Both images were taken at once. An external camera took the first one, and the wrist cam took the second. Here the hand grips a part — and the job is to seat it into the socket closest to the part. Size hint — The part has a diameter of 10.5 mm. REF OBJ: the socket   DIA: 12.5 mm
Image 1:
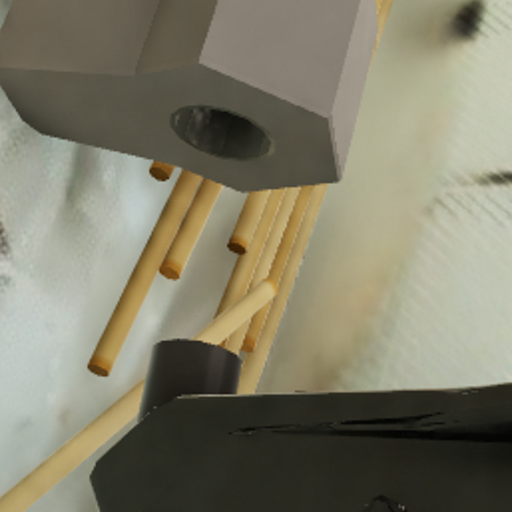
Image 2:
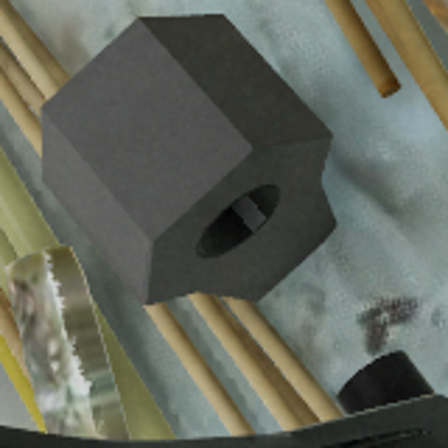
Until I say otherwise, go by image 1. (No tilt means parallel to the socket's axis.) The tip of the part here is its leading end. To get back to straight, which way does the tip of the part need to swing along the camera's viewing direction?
Toward the camera

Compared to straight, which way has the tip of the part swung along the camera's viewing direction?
Away from the camera

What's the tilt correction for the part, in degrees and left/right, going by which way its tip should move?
5° right

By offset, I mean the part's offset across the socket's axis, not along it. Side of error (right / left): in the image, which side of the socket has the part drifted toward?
Right

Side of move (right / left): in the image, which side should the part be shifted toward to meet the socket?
Left
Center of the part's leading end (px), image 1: (196, 357)
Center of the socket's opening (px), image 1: (222, 134)
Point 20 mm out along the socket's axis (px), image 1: (178, 281)
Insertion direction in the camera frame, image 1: [0.23, -0.86, 0.45]
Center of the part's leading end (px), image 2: (372, 379)
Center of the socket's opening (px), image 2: (239, 222)
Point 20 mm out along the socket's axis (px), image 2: (335, 335)
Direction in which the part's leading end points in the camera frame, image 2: [-0.54, -0.72, 0.44]
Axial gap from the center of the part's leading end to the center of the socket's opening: 28.4 mm
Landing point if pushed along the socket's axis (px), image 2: (229, 212)
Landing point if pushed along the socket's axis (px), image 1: (258, 141)
